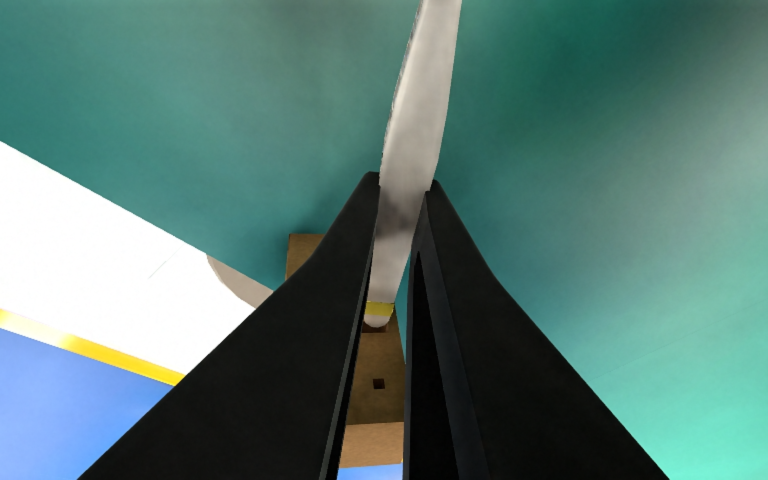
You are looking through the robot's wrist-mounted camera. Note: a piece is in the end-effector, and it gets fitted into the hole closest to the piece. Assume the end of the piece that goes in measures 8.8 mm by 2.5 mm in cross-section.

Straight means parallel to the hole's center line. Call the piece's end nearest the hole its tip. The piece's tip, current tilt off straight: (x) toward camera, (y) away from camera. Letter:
y

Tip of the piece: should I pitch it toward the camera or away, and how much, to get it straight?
Toward, 15°

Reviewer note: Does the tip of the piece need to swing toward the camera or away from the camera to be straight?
The tip needs to swing 15° toward the camera.

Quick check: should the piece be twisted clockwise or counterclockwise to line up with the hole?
counterclockwise

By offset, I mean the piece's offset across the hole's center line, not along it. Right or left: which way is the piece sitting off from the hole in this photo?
right

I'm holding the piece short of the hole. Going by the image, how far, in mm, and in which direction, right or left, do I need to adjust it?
1 mm, left
